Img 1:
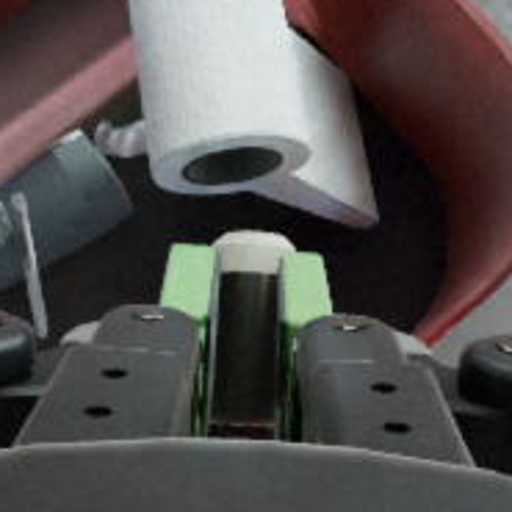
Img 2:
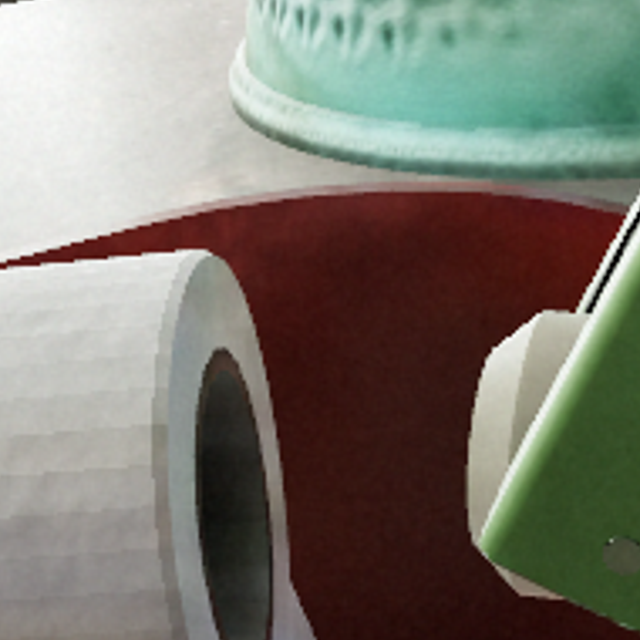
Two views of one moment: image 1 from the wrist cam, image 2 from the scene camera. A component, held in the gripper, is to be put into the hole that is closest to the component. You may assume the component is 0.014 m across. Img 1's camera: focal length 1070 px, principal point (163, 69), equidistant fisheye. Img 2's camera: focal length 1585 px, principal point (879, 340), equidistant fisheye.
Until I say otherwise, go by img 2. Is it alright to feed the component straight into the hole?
No. Swing the component's tail end 10.8° up in the image and 7.6° away from the camera, pivoting on its leading end. Move the component 2 mm down in the image. Then guide it straight in.
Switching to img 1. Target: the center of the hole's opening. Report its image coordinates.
(232, 166)
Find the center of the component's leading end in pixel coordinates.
(254, 237)
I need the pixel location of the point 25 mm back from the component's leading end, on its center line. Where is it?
(245, 394)
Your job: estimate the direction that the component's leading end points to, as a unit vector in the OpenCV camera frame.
[0.07, -0.94, 0.33]
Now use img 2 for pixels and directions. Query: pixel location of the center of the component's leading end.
(489, 447)
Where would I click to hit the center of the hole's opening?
(237, 518)
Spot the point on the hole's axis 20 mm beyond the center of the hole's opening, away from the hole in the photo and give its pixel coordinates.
(631, 483)
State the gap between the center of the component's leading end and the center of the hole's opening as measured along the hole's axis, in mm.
13 mm
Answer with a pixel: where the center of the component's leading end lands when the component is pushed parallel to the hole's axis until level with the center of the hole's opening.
(235, 469)
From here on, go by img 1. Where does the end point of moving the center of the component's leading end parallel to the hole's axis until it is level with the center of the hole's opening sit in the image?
(241, 161)
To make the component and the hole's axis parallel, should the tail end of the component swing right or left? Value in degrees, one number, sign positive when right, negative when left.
12.2
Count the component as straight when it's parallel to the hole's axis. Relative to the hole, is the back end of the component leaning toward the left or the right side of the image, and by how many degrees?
Toward the left side, 12.2 degrees
